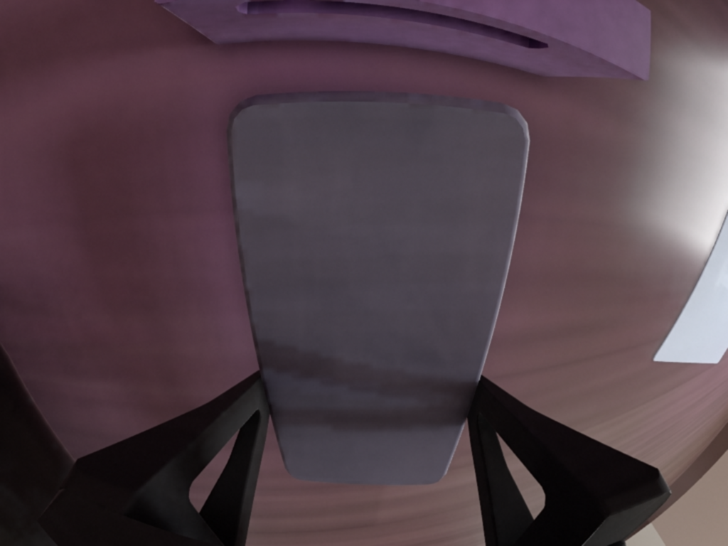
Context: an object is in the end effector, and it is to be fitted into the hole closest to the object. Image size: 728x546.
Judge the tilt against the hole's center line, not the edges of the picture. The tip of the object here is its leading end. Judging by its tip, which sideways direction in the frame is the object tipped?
Left
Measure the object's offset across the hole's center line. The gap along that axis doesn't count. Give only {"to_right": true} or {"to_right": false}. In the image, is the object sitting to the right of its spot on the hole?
{"to_right": false}
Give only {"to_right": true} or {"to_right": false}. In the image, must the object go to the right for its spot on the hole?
{"to_right": true}
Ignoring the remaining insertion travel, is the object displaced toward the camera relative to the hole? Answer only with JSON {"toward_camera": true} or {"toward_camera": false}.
{"toward_camera": false}
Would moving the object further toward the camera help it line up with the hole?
Yes
